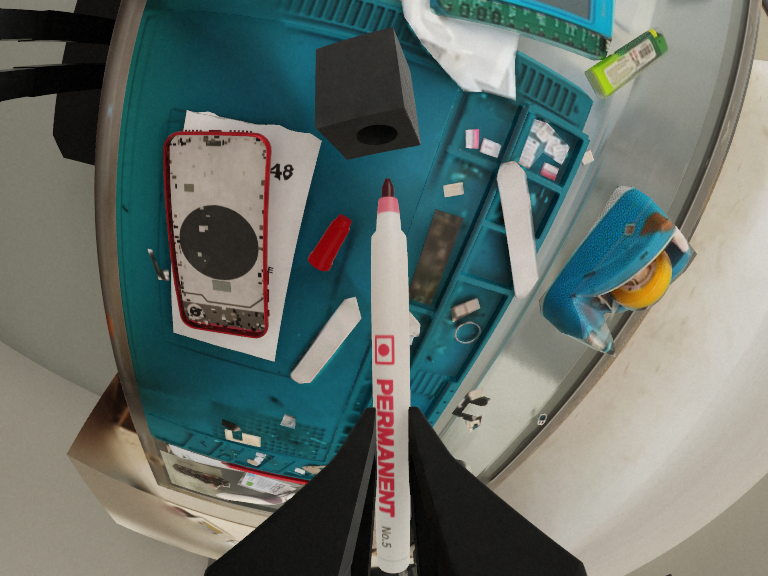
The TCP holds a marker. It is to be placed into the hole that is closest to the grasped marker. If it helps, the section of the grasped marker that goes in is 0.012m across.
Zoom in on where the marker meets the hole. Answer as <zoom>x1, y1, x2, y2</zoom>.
<zoom>230, 30, 490, 290</zoom>
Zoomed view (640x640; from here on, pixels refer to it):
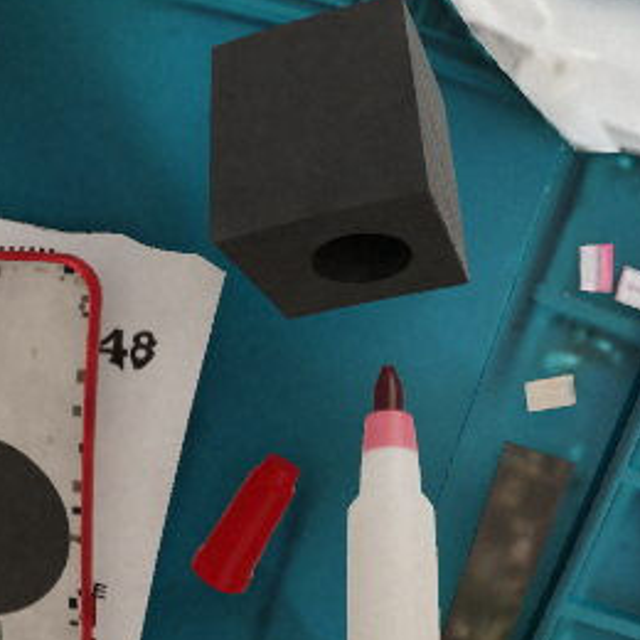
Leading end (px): (388, 364)
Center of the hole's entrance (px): (361, 259)
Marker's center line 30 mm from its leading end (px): (392, 568)
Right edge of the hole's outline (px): (413, 255)
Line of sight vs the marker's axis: 65 deg
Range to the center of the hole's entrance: 13.6 cm
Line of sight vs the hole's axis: 60 deg
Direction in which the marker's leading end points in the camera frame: [-0.02, -0.99, 0.11]
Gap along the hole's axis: 20.5 mm
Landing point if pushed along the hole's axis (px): (377, 243)
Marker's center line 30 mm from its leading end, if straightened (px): (405, 569)
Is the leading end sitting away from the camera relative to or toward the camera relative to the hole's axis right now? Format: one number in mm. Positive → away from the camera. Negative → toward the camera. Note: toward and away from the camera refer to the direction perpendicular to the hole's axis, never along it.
-4.4
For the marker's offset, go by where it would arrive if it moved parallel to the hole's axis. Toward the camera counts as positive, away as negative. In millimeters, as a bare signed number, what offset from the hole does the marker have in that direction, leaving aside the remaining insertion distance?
4.4
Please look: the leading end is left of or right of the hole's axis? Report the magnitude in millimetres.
Right, 2.5 mm
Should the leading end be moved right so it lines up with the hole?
No
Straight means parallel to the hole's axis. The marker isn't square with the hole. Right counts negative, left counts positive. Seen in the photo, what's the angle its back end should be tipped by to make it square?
-4°
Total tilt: 4 deg
